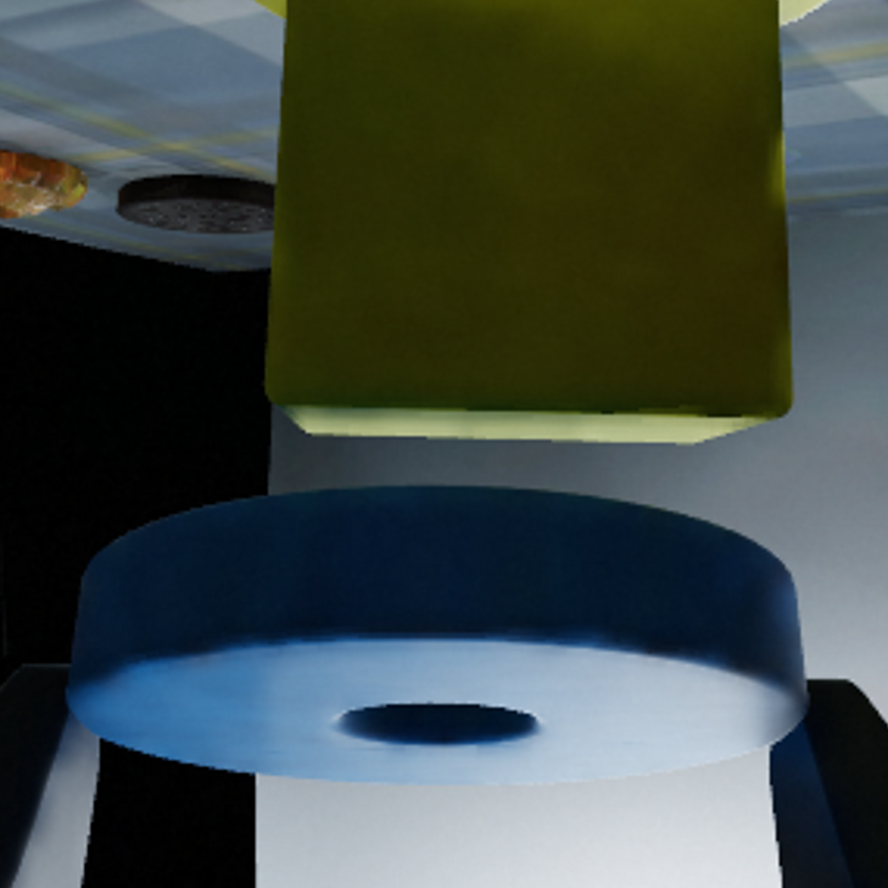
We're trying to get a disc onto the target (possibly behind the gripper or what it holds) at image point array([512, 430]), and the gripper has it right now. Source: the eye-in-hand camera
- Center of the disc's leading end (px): (439, 594)
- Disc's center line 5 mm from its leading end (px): (438, 678)
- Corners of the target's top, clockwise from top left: (259, 405), (802, 417), (702, 448), (292, 439)
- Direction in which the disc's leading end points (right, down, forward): [0.01, -0.83, 0.55]
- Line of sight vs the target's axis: 86.1°
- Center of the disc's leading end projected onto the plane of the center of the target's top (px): (442, 428)

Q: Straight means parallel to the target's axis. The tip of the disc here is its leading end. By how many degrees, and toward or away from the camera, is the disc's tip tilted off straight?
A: 16.2 degrees, away from the camera.

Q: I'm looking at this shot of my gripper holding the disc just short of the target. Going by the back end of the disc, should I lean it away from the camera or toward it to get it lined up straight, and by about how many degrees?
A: Away from the camera, 16.2°
